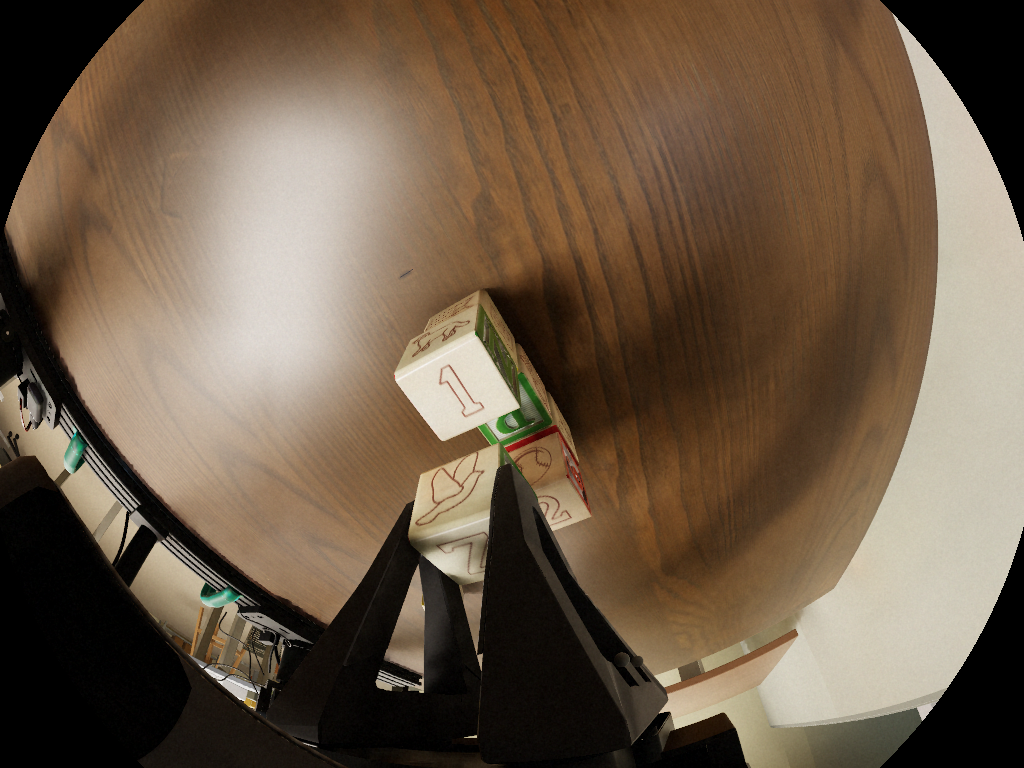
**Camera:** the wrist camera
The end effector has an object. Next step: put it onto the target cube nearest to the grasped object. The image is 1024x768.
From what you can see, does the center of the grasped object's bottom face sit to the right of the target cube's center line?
no
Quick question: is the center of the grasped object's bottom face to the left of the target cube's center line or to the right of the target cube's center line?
left
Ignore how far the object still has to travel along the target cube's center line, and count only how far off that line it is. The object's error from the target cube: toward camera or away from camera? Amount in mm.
Away from camera, 3.6 mm.
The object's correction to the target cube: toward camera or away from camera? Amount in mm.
Toward camera, 3.6 mm.
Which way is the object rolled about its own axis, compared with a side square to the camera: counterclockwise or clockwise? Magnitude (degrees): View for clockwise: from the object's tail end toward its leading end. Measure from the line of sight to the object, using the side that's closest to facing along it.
counterclockwise, 31 degrees
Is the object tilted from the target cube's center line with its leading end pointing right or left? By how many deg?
right, 1 degree
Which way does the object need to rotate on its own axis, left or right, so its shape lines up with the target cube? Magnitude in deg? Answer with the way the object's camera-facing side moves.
left, 2 degrees
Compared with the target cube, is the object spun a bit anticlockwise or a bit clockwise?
clockwise
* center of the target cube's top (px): (507, 414)
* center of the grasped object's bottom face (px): (480, 484)
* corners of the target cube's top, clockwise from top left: (457, 403), (523, 370), (555, 424), (494, 451)
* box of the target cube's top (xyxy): [457, 370, 555, 451]
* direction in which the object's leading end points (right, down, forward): [-0.04, -0.50, 0.87]
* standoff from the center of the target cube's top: 37.3 mm
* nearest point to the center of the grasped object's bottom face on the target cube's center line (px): (511, 476)
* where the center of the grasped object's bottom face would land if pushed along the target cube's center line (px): (482, 421)
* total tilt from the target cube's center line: 1 degree
